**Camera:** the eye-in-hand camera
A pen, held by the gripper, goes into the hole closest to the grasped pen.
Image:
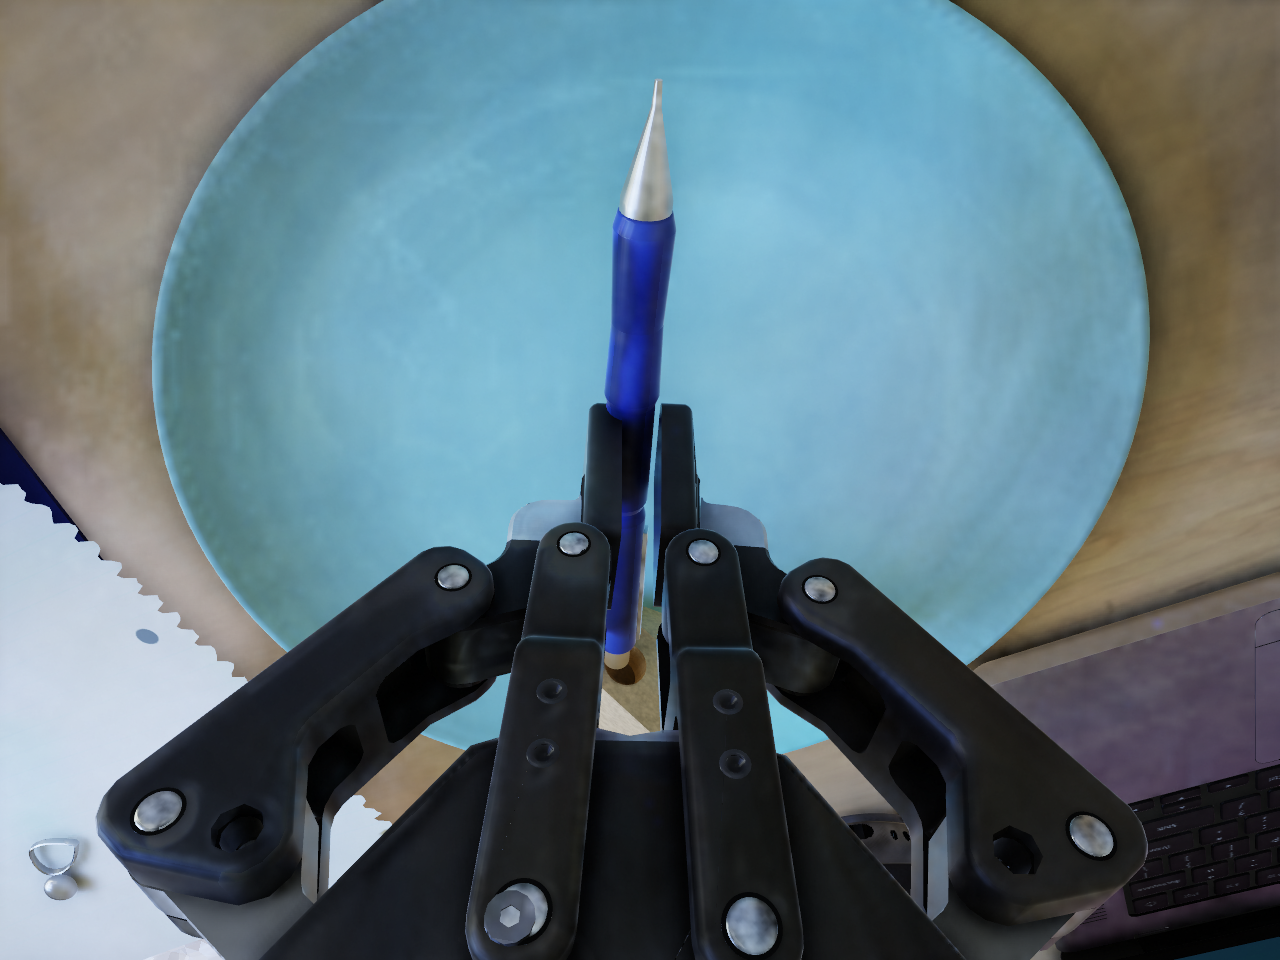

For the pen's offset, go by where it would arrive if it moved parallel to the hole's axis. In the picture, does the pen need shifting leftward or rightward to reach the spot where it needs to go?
It needs shifting rightward.
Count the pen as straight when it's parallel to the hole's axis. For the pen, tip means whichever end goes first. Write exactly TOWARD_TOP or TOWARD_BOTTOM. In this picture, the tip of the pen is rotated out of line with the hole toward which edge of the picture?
TOWARD_BOTTOM
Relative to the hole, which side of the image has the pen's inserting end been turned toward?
Right
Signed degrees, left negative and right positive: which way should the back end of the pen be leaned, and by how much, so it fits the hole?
+12°
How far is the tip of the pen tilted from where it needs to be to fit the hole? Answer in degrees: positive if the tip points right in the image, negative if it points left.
+12°
